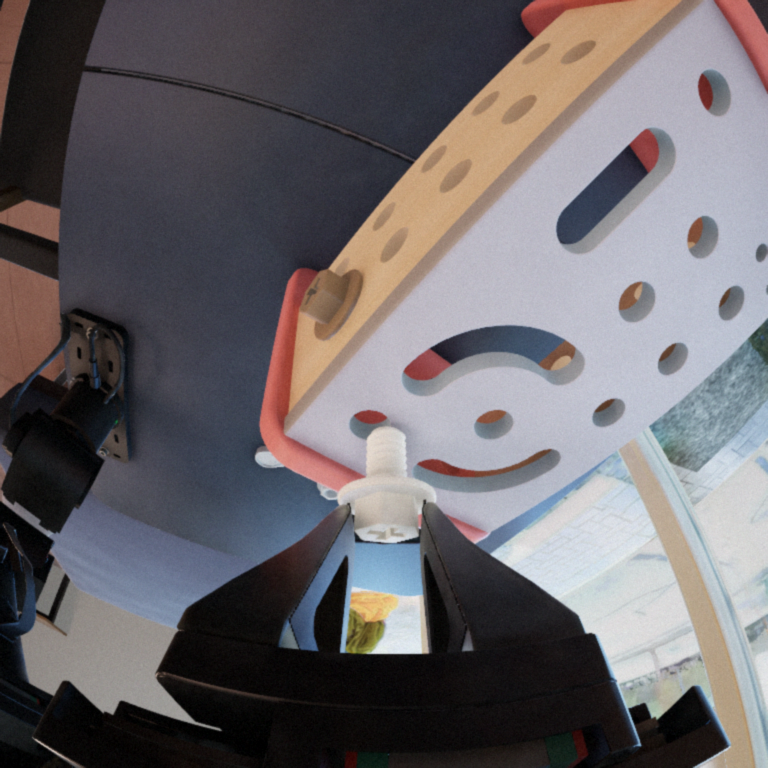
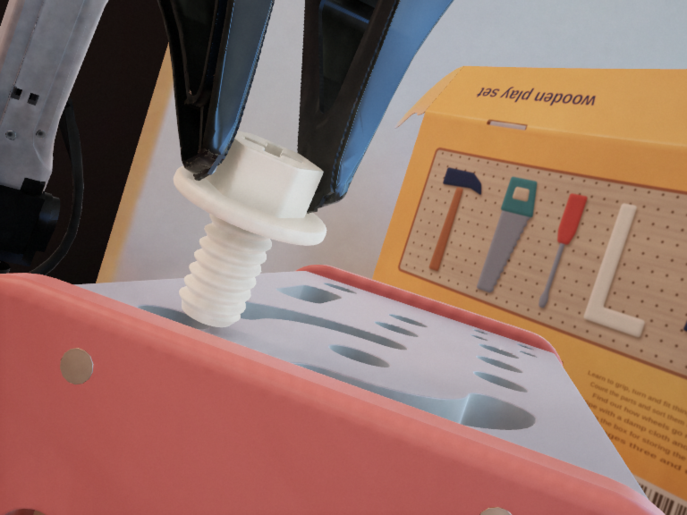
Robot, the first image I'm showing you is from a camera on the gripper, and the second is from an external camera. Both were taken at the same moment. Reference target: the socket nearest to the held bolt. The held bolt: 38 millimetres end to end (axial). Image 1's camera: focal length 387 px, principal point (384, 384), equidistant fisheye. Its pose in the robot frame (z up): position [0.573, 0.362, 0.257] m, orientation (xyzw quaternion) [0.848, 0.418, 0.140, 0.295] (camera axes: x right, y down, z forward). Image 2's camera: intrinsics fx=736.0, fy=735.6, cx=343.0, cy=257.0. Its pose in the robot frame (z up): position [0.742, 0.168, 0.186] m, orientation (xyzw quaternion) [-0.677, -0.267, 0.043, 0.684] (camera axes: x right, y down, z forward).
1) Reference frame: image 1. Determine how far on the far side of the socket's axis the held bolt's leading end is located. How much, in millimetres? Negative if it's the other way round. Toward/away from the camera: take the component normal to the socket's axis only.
2

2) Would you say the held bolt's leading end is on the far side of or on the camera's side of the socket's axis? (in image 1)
Far side

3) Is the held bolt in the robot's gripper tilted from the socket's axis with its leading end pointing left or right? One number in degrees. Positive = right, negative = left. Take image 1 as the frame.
-1

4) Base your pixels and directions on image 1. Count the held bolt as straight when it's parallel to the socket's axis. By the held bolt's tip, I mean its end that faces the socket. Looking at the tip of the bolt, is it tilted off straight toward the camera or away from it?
Toward

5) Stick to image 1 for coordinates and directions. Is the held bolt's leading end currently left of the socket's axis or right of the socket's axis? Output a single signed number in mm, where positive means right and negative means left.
6

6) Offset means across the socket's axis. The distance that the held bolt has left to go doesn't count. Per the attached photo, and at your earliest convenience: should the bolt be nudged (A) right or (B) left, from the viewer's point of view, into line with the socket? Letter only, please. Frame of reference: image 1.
B
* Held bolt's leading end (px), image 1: (387, 434)
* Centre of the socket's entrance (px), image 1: (369, 425)
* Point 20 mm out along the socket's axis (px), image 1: (367, 467)
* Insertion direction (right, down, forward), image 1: [0.01, -0.62, 0.79]
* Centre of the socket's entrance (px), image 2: (174, 316)
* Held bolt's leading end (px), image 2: (208, 313)
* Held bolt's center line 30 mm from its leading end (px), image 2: (260, 187)
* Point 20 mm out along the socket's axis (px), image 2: (201, 227)
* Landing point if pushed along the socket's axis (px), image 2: (204, 325)
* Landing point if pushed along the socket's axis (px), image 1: (387, 429)
